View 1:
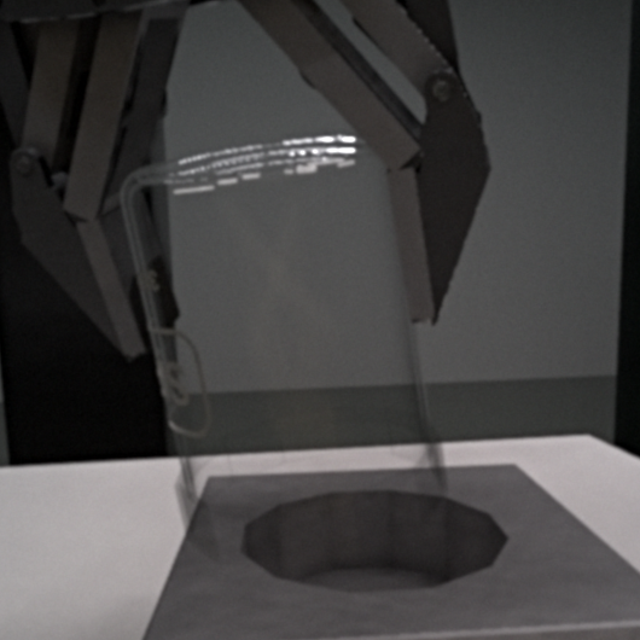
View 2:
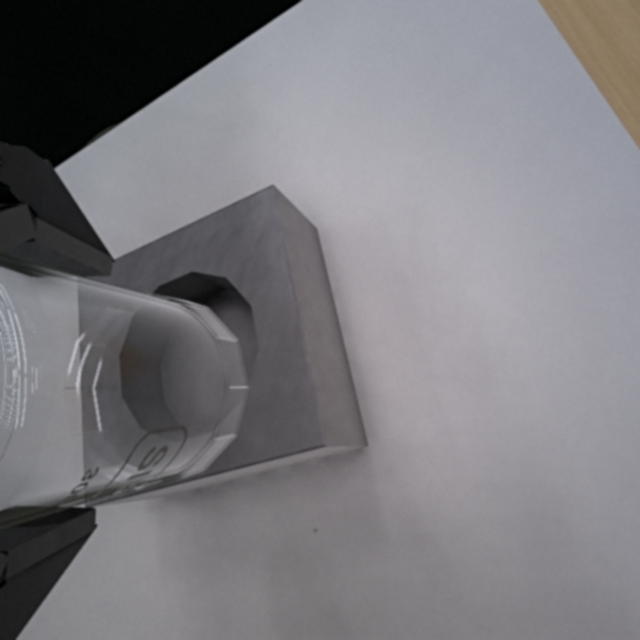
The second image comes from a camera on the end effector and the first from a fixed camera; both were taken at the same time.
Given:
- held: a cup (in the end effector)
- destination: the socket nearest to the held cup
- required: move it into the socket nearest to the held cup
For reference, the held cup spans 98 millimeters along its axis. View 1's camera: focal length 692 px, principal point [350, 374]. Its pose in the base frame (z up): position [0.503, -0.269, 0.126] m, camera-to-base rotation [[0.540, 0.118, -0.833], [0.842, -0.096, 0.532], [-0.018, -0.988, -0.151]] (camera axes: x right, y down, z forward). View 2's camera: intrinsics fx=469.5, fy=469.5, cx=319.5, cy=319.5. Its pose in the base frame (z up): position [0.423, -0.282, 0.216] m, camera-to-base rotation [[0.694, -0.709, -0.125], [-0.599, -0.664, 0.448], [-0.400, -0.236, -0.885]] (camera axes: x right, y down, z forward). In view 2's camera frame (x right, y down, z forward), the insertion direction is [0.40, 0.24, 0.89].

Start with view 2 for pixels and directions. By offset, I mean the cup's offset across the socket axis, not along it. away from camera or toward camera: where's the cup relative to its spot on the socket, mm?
toward camera, 3.0 mm
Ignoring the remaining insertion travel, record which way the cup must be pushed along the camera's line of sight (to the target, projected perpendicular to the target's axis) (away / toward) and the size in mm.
Away, 3.0 mm
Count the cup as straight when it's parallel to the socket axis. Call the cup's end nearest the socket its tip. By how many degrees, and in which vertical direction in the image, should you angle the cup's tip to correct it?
5° down
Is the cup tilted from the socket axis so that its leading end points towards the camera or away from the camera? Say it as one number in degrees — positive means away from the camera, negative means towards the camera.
8
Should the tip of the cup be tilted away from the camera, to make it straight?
No
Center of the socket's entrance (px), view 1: [372, 531]
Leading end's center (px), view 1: [317, 501]
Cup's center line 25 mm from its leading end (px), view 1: [303, 421]
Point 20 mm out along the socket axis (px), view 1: [371, 465]
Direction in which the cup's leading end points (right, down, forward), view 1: [0.15, 0.96, 0.25]
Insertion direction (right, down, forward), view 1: [0.02, 0.99, 0.15]
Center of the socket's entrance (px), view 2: [183, 353]
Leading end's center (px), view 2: [166, 387]
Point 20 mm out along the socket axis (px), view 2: [151, 344]
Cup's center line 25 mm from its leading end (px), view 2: [126, 387]
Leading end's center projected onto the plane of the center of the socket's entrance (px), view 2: [179, 389]
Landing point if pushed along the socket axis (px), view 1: [318, 528]
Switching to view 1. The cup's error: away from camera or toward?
Away from the camera.
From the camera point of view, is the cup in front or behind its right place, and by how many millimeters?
Behind, 3.2 mm
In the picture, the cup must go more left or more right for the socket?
More right
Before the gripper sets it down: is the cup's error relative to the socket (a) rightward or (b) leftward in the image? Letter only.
b
